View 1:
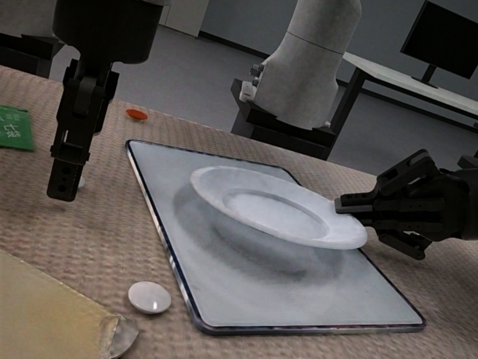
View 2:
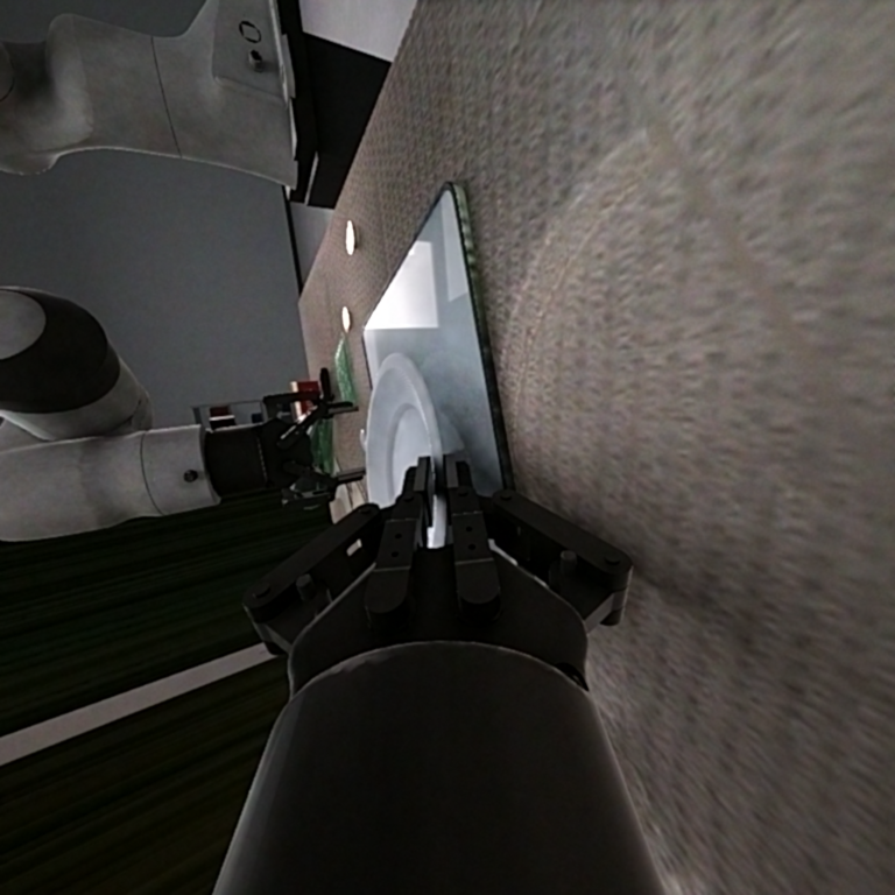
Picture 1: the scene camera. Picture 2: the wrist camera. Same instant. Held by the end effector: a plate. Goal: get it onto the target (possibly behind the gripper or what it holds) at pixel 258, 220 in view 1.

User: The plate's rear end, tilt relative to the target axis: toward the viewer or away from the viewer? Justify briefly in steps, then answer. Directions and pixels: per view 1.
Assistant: If it were straight, the plate would be seen about 66° from end-on
It's seen about 71° from end-on
Its rear end leans 71 - 66 = 5° away from the viewer, so its leading end points toward the viewer
Answer: Away
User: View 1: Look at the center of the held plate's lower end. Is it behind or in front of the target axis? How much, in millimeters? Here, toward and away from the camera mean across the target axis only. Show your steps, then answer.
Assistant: View 1: leading end at (273, 216), target at (258, 220)
View 2: leading end at (412, 476), target at (422, 457)
Let g be the gap along the axis, d the offset away from view 1's camera, and s the offset to the right in view 1
s ≈ 12.9 mm
In view 1 it looks 10.2 mm out along the axis: 0.9 g + 0.43 d - 0.01 s = 10.2
In view 2 it looks 12.8 mm across the axis (down is positive): -0.78 d + 0.63 s = 12.8
Solving: g = 14.3 mm, d = -6.0 mm
Answer: In front, 6.0 mm
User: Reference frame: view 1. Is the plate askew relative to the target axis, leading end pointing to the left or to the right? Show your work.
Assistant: Leading end at (273, 216)
10 mm back along its center line: (277, 207)
If it were straight, that would be at (277, 208)
The difference has a component of 0.7 px to the left
At about 1.01 px/mm, that's 0.7 / 1.01 = 0.7 mm
Its rear end leans asin(0.7 / 10) = 4° that way, so its leading end points to the right
Answer: Right
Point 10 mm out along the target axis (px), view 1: (261, 212)
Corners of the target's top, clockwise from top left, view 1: (126, 140), (284, 169), (428, 325), (203, 328)
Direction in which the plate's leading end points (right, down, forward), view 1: [-0.30, 0.91, 0.27]
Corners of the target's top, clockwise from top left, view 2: (451, 178), (546, 714), (409, 589), (362, 331)
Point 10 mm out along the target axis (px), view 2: (411, 459)
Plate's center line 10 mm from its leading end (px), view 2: (400, 477)
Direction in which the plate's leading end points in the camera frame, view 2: [0.90, -0.04, 0.44]
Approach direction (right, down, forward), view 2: [0.88, -0.16, 0.44]
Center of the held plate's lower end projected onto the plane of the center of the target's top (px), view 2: (428, 472)
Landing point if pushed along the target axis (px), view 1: (268, 228)
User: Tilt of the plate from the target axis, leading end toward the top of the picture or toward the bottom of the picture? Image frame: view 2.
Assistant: Down
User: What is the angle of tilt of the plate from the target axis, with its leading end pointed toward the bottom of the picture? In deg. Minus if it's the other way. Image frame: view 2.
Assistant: 7
